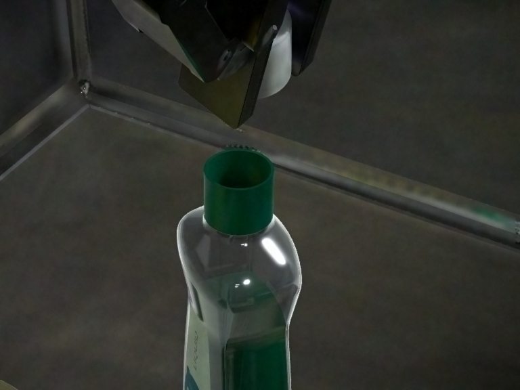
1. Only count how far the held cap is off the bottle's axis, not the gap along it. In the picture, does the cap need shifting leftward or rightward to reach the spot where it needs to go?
It needs shifting leftward.

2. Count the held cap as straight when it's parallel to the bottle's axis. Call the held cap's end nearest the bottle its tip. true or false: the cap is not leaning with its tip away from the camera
false

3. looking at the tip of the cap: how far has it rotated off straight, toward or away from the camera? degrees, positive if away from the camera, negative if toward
+12.4°

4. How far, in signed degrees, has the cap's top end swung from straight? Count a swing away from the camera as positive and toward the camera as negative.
-12.4°

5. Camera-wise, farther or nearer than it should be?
Farther
